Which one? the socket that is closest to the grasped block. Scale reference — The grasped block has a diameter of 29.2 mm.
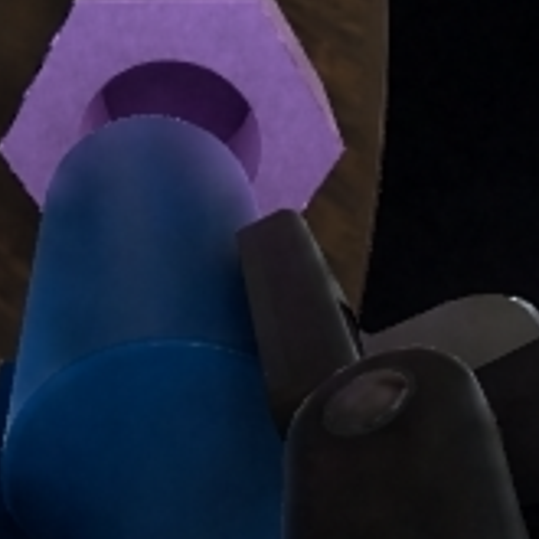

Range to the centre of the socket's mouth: 15.8 cm
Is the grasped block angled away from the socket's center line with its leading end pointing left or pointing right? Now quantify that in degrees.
5° left
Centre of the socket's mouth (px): (169, 148)
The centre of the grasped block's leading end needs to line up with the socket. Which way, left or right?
Right
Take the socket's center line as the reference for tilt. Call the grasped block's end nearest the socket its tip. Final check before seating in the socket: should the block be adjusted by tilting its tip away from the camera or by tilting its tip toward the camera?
It should be adjusted by tilting its tip 2° toward the camera.
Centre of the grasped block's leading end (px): (149, 213)
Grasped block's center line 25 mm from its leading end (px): (155, 297)
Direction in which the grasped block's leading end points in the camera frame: [-0.02, -0.55, 0.83]
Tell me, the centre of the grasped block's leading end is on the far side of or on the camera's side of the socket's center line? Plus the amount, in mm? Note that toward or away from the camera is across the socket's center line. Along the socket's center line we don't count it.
1 mm to the far side
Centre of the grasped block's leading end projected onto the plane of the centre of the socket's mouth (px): (159, 151)
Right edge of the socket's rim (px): (260, 162)
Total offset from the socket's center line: 2 mm
